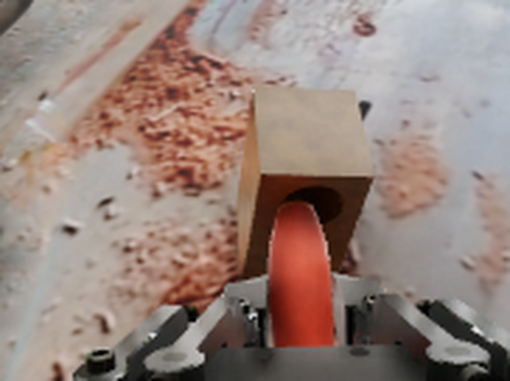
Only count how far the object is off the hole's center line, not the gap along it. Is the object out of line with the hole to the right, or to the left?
left
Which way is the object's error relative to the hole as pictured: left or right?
Left
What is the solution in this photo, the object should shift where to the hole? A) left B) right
B
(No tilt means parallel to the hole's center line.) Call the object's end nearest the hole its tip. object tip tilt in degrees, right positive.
4
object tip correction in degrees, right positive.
-4
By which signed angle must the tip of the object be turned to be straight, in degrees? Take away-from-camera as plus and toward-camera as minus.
+5°
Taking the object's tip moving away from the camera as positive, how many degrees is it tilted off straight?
-5°
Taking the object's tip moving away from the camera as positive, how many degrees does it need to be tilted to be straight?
5°
